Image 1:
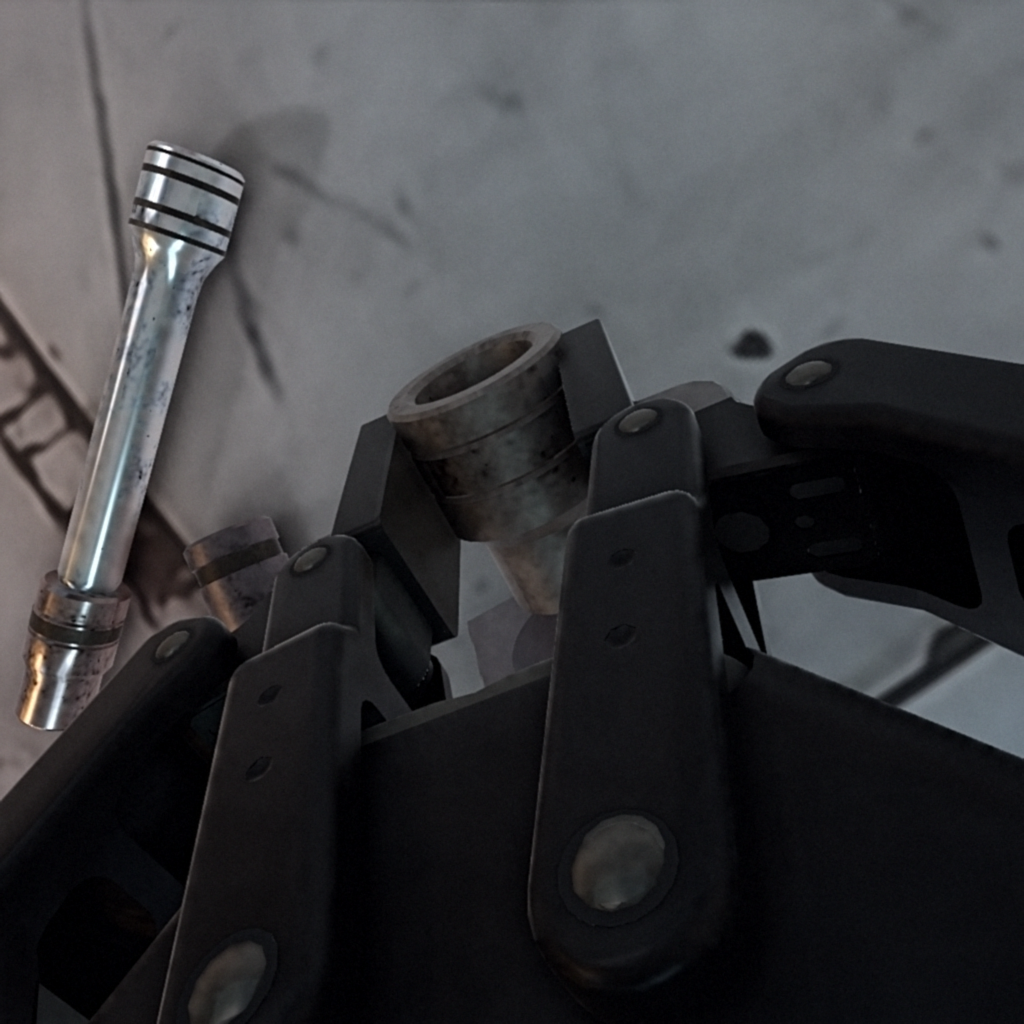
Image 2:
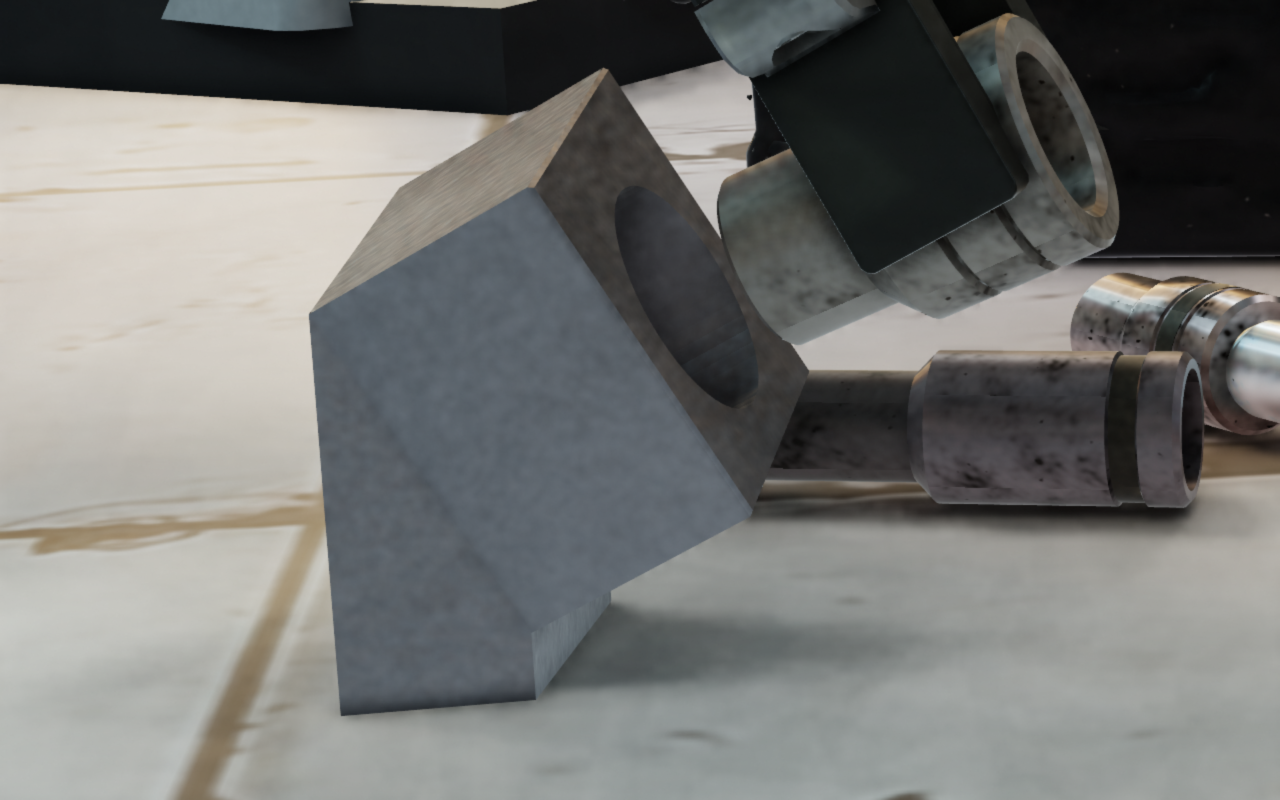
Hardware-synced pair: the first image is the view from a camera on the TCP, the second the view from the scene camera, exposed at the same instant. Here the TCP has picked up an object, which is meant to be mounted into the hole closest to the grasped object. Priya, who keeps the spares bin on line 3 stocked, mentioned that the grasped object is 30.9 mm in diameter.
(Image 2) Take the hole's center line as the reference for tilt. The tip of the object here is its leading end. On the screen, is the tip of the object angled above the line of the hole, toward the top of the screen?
Yes
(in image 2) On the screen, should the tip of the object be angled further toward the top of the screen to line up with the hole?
No
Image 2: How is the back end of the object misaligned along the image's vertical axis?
Tilted down
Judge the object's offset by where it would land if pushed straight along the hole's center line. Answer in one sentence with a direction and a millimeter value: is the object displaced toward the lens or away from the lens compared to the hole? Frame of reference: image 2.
It is displaced 3 mm toward the lens.
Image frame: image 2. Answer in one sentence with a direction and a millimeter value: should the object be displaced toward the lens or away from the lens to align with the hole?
It should be displaced 3 mm away from the lens.
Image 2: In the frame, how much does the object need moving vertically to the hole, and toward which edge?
1 mm, toward the top edge
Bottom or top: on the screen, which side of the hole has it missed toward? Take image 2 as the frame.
bottom
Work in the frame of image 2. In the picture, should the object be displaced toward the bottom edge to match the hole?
No
